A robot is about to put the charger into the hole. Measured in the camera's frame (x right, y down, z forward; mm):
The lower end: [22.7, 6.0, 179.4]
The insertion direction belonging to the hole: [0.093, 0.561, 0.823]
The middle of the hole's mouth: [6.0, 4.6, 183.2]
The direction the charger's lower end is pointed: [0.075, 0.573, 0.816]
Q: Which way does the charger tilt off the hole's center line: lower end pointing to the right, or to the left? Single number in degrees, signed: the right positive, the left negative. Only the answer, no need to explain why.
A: -1
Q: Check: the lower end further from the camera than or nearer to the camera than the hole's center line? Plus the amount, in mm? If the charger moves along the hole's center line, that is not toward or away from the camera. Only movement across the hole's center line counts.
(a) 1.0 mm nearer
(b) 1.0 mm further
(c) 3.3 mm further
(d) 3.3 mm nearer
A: d
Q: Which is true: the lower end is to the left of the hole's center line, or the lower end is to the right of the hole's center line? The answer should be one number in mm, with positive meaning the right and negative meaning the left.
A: 16.8
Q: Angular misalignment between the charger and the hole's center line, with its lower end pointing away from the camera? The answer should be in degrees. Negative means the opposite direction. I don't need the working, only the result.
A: -1
